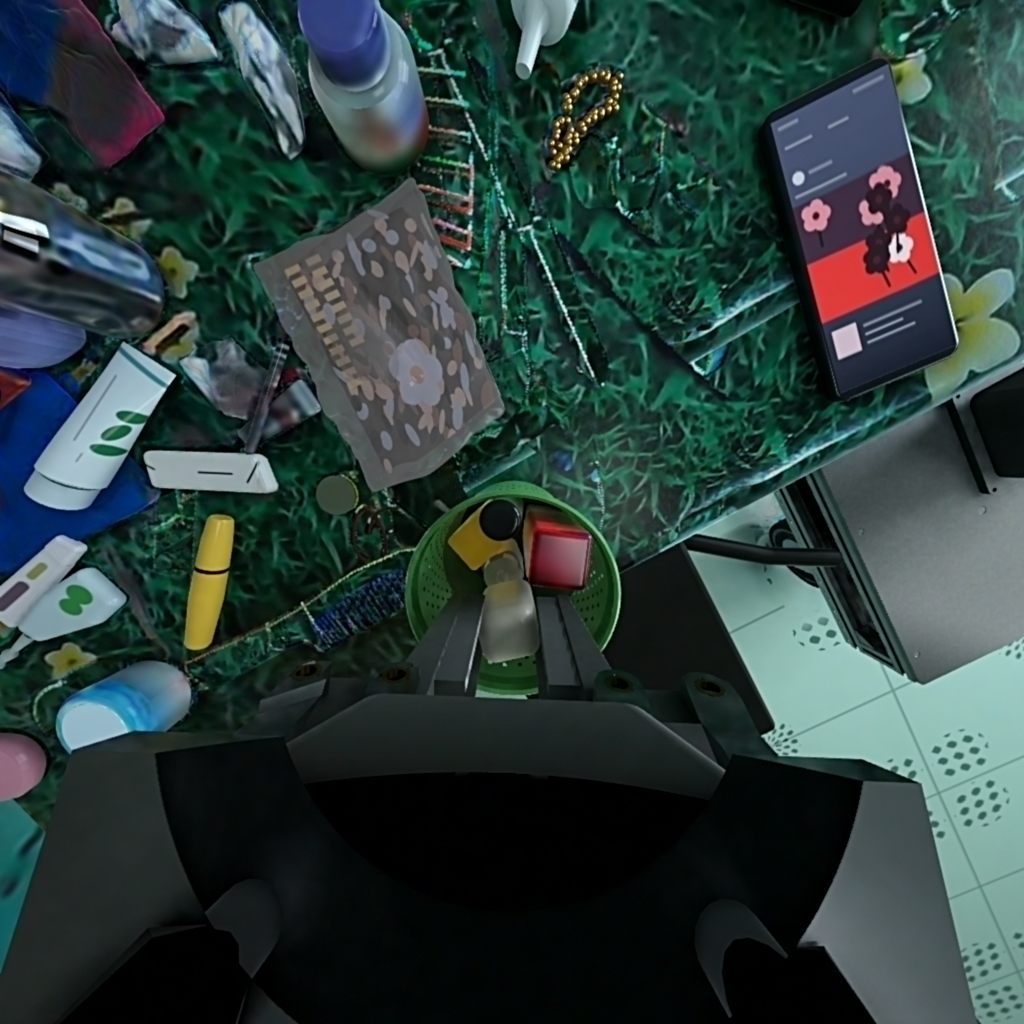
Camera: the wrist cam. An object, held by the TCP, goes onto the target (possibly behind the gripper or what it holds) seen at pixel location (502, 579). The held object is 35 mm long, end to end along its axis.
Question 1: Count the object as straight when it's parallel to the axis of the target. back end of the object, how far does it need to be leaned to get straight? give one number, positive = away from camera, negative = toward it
+3°
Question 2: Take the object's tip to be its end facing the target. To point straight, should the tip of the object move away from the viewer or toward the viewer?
toward
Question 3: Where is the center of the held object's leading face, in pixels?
(509, 603)
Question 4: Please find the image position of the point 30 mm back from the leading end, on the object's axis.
(508, 632)
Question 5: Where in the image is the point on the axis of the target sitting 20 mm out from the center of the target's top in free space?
(500, 593)
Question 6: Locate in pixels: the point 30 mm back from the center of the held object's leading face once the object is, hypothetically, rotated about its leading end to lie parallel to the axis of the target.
(508, 636)
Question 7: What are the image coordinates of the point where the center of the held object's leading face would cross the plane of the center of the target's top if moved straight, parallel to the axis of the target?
(510, 578)
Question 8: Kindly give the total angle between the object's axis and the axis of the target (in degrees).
3°
